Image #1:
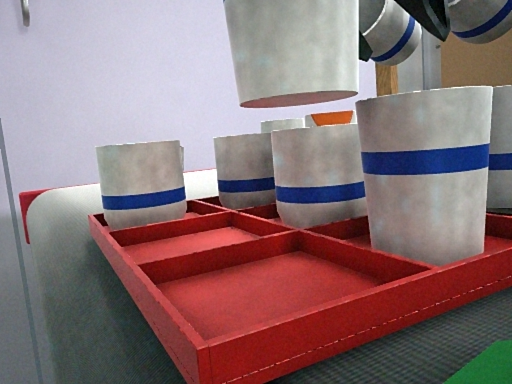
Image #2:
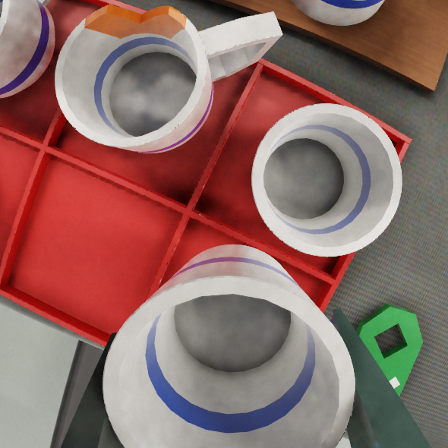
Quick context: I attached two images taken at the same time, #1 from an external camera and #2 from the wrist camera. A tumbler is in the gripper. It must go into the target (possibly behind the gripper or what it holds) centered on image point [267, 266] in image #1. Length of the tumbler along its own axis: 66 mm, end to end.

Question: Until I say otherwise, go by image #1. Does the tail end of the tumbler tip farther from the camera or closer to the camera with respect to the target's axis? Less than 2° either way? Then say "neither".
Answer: neither
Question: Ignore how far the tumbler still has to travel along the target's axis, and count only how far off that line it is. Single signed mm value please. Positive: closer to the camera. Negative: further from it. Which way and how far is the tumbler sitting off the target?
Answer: -18
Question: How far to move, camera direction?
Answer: 18 mm toward the camera.
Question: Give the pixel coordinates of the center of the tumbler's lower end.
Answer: [297, 100]
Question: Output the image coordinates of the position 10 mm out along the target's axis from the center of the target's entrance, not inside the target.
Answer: [265, 238]
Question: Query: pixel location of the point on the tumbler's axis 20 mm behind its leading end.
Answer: [293, 45]
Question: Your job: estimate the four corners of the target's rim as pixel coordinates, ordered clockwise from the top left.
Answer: [136, 264], [298, 230], [433, 268], [203, 341]
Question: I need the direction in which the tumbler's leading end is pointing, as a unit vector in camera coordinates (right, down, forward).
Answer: [0.09, 0.99, 0.11]
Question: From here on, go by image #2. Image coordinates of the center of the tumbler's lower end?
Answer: [233, 308]
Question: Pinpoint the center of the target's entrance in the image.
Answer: [227, 320]
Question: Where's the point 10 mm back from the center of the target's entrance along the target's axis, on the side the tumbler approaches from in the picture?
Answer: [227, 327]
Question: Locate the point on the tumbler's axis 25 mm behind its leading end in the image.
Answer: [231, 333]
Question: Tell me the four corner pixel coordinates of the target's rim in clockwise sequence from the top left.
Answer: [188, 215], [332, 284], [262, 410], [128, 352]
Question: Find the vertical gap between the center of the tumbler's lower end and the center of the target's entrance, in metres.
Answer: 0.057
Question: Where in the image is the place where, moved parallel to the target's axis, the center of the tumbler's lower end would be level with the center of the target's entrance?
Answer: [233, 271]
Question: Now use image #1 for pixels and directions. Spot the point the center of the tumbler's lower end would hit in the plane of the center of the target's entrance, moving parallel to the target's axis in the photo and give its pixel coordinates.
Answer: [308, 249]
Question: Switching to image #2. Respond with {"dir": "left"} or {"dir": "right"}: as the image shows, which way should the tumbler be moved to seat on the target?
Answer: {"dir": "left"}
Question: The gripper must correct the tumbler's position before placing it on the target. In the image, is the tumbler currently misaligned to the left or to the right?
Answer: To the right
